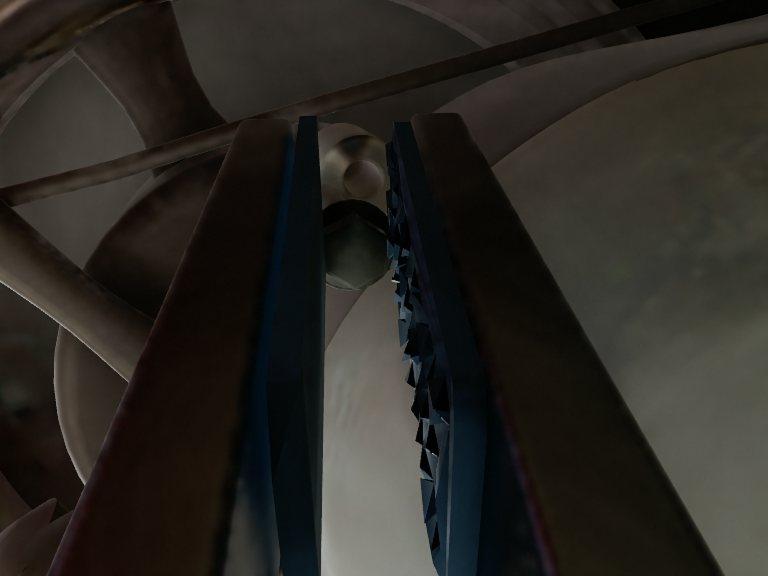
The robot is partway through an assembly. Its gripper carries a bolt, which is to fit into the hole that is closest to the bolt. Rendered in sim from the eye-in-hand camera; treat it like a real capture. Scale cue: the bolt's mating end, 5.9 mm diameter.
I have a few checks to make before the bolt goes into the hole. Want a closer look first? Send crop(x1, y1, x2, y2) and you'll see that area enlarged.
crop(260, 120, 460, 320)
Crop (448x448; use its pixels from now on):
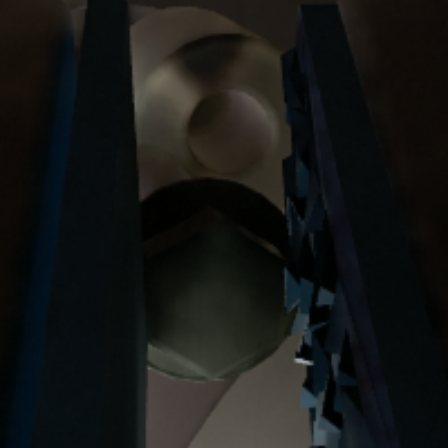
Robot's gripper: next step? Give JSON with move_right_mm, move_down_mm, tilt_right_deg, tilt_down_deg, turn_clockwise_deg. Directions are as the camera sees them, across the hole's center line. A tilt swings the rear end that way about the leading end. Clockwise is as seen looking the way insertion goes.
{"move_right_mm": 6.7, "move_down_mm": -3.5, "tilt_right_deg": 0, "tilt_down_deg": 0, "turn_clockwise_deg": 0}
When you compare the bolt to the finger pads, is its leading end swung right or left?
left
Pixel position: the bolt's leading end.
(144, 180)
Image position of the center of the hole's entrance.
(230, 133)
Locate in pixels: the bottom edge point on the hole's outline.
(230, 175)
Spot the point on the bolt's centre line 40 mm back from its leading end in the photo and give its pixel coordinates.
(217, 303)
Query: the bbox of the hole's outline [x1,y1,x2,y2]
[188, 90, 271, 174]
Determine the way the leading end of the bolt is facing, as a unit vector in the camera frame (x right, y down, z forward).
[-0.17, -0.28, 0.95]
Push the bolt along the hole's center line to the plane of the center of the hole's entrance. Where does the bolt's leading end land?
(144, 180)
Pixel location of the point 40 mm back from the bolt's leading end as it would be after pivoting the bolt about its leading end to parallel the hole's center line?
(219, 306)
